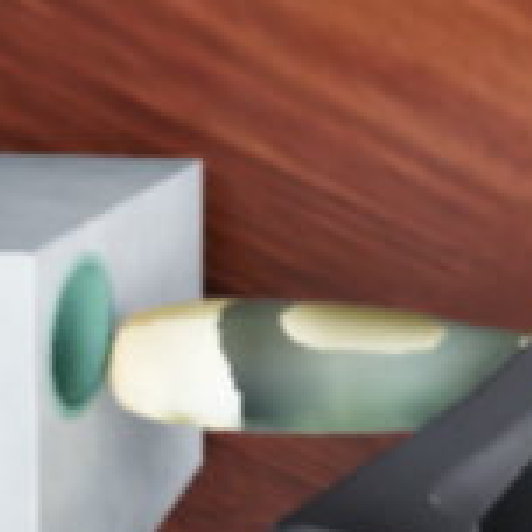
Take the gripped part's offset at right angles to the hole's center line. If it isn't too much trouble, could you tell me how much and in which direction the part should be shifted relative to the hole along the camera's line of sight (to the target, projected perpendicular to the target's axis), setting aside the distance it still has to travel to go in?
13 mm toward the camera
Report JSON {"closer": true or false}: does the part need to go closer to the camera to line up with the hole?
{"closer": true}
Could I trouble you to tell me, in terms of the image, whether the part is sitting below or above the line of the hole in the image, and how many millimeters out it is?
Below, 4 mm
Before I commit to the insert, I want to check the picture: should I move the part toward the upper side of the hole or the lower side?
Move it toward the upper side in the picture.
